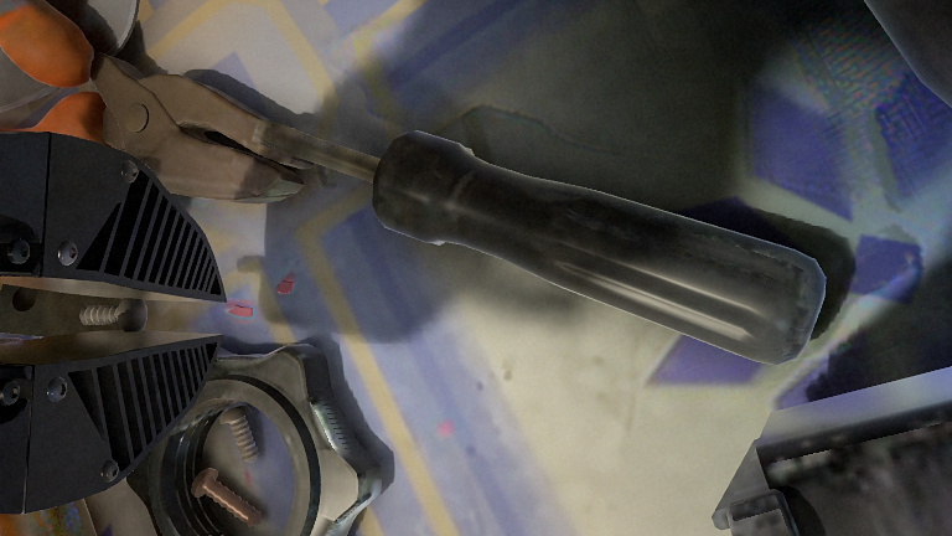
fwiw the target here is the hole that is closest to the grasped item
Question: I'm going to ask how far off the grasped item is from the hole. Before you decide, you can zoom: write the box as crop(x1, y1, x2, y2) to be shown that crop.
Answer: crop(0, 200, 190, 390)
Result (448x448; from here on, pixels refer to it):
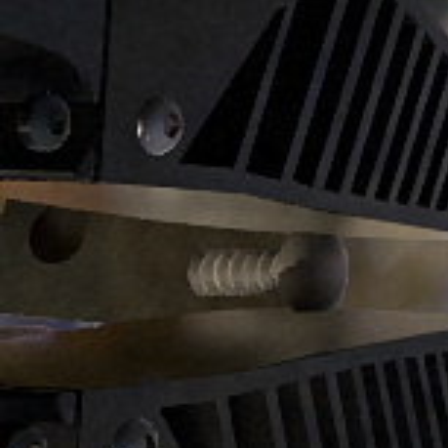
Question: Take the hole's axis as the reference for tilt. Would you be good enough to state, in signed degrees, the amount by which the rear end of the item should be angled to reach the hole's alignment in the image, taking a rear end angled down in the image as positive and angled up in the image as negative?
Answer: +15°
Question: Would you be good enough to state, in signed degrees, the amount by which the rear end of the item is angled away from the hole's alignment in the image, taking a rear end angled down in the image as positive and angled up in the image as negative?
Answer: -15°
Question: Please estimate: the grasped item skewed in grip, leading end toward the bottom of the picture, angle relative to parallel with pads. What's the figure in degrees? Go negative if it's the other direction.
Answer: 4
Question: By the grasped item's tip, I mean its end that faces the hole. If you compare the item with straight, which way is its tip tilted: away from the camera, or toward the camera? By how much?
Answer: Toward the camera, 4 degrees
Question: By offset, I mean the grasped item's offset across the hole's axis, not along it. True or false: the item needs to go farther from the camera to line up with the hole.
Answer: True
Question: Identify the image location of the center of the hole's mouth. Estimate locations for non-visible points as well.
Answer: (58, 233)
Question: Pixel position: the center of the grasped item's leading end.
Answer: (188, 273)
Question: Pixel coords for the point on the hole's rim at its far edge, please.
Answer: (83, 241)
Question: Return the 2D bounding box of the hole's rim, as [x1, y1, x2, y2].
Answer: [29, 203, 85, 264]
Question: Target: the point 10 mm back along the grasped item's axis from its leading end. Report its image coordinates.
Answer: (276, 271)
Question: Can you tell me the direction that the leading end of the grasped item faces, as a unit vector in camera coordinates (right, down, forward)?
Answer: [-0.97, 0.03, 0.26]
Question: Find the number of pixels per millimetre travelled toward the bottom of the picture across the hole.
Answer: 10.2
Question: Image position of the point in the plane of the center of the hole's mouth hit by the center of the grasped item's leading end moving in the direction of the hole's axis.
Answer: (51, 230)
